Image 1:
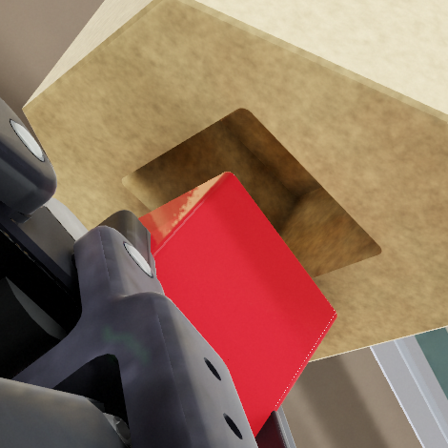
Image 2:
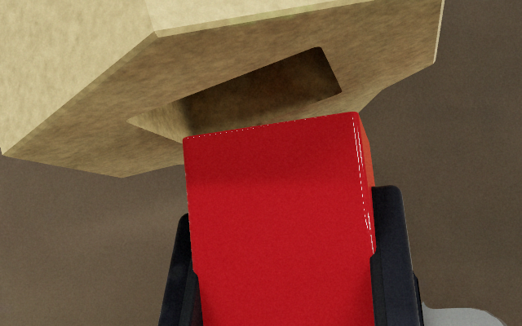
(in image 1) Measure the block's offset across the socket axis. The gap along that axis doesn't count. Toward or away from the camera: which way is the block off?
Away from the camera

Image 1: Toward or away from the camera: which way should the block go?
Toward the camera

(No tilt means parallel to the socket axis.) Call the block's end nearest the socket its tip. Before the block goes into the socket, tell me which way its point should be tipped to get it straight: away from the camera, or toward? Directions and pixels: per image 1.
Toward

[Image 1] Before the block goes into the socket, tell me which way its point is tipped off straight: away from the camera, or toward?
Away

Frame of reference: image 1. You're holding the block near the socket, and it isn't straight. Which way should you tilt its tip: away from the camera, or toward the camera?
toward

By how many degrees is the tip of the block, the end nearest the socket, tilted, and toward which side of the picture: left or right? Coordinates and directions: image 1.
9° to the right
